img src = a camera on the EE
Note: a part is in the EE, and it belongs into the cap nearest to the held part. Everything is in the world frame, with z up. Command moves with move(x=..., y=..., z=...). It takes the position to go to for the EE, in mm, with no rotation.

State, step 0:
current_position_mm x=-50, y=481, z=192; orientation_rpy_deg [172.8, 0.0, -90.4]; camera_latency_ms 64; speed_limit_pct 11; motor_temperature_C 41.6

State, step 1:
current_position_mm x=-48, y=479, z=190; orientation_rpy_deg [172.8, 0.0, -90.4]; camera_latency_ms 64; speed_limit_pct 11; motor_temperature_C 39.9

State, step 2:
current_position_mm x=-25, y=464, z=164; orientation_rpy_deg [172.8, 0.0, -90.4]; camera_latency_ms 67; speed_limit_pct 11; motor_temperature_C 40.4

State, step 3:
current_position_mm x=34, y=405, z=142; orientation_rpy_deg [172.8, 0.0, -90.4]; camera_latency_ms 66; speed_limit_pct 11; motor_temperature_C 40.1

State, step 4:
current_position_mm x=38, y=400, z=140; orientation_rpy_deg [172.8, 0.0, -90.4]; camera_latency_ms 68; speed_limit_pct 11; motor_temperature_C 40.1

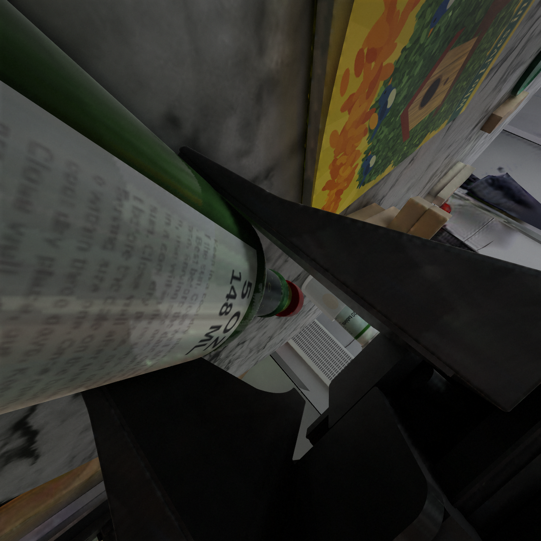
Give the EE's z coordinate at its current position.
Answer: 140 mm
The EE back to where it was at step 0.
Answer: move(x=-50, y=481, z=192)
